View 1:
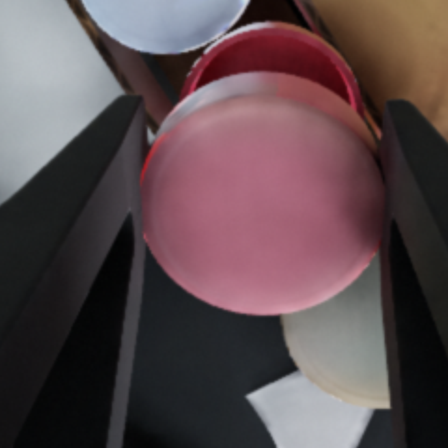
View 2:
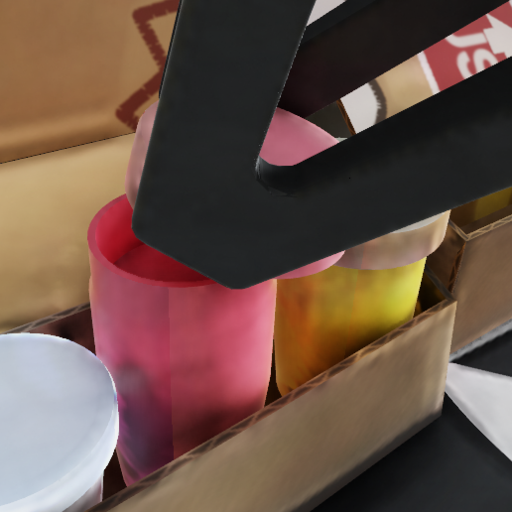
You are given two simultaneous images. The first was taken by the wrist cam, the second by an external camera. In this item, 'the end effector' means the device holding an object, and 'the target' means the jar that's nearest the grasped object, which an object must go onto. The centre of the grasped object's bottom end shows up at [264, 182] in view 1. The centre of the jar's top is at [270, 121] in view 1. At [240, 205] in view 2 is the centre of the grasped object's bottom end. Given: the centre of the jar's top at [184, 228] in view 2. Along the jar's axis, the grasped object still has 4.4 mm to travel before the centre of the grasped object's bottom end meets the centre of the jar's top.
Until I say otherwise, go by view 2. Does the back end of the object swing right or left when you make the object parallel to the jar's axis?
Left
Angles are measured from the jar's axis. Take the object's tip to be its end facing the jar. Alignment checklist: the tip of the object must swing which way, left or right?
right
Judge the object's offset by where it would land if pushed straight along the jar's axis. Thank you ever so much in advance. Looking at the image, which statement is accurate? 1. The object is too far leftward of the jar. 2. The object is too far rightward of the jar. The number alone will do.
2
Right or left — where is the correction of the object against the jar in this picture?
Left
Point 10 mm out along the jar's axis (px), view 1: [270, 130]
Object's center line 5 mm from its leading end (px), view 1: [263, 198]
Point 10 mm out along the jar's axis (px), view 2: [183, 164]
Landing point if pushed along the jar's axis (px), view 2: [240, 232]
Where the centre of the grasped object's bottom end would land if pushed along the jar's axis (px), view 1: [264, 176]
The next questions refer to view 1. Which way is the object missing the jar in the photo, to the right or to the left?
It's missing it to the left.
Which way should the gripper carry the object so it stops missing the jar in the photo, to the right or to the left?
It should carry it to the right.
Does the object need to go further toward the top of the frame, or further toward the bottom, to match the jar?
Further toward the top
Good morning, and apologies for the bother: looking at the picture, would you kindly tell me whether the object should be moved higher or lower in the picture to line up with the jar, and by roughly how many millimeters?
Higher, by 7 mm
